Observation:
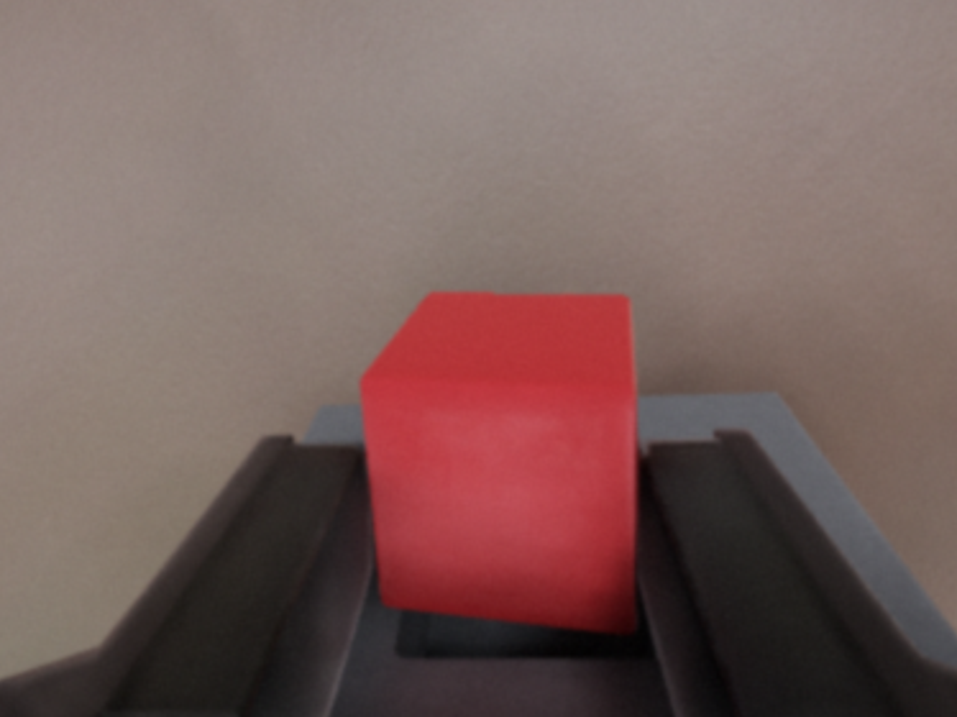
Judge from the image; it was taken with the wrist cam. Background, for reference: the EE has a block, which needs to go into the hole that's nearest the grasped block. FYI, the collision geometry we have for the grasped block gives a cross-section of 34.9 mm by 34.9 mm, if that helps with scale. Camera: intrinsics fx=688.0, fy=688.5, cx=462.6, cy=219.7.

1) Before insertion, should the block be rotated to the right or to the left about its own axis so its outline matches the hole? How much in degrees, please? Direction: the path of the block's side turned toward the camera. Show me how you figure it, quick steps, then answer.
Across its leading end, its midline runs from (413, 529) to (634, 549)
Matched to the hole, that would run from (410, 539) to (633, 538)
So it's rolled about 8° to the left
So: Right, 8°
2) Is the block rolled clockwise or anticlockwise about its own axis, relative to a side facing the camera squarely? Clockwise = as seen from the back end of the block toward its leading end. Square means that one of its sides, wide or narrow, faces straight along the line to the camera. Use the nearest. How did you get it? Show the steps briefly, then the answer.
Across its leading end, its midline runs from (413, 529) to (634, 549)
Square to the camera, that would run from (409, 541) to (632, 536)
So it's rolled about 9° clockwise
So: Clockwise
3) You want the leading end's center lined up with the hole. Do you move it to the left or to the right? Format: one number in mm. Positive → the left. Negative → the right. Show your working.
Leading end at (520, 539), hole at (533, 552)
Gap along the axis ≈ 0.8 mm
Pushed straight in, it lands at (520, 543)
Its miss has a component of 12.3 px to the left
Scale that way ≈ 6.45 px/mm
Offset = 12.3 / 6.45 = 1.9 mm
So: -1.9
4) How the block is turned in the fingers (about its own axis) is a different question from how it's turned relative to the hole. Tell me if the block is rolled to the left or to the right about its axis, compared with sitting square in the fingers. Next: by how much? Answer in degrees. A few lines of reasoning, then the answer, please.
Across its leading end, its midline runs from (413, 529) to (634, 549)
Square in the fingers, that would run from (410, 539) to (633, 538)
So it's rolled about 8° to the left
So: Left, 8°
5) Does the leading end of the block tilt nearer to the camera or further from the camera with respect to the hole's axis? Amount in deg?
Nearer, 2°
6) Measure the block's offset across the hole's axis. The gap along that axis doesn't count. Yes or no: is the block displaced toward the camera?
No
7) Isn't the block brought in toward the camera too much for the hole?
No
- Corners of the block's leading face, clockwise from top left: (439, 468), (632, 482), (638, 642), (378, 611)
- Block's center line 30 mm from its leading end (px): (511, 360)
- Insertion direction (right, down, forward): [0.07, 0.97, 0.25]
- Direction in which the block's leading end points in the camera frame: [0.06, 0.98, 0.21]
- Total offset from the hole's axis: 2.9 mm
